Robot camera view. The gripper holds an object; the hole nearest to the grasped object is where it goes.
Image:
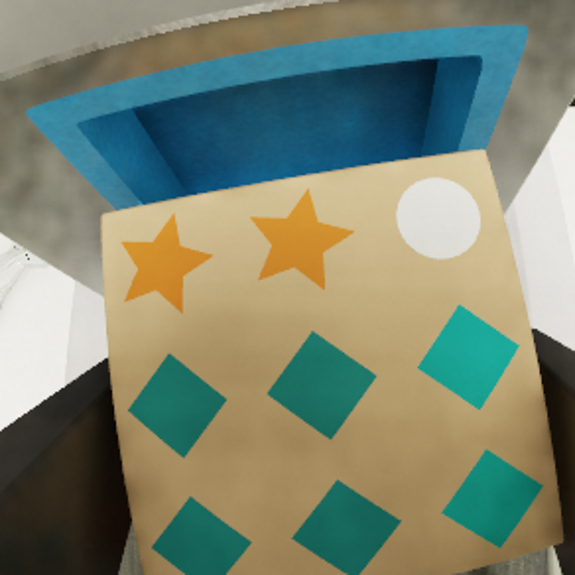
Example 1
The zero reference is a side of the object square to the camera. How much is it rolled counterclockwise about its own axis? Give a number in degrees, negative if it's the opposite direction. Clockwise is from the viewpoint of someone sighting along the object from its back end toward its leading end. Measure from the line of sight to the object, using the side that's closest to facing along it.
1.5
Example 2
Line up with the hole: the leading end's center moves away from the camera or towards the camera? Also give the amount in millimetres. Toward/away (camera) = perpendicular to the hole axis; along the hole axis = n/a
towards, 7 mm
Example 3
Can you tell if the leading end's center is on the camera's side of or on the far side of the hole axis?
far side
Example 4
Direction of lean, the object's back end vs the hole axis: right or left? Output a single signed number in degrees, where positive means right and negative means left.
1.1
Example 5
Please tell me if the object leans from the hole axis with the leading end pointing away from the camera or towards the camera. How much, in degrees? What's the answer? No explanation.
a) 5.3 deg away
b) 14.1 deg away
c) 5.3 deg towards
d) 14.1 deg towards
c
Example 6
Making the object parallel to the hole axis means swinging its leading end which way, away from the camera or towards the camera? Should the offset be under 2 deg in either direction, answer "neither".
away
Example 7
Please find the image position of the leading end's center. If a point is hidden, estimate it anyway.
[304, 233]
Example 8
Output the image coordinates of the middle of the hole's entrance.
[298, 183]
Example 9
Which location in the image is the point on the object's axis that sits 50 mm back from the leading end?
[346, 494]
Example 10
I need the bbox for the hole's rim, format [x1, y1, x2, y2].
[72, 53, 488, 260]
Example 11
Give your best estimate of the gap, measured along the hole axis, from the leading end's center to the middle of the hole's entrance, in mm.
7 mm
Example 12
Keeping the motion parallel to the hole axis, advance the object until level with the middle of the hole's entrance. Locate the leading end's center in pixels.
[300, 200]
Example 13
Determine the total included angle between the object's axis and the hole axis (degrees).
5.4 deg
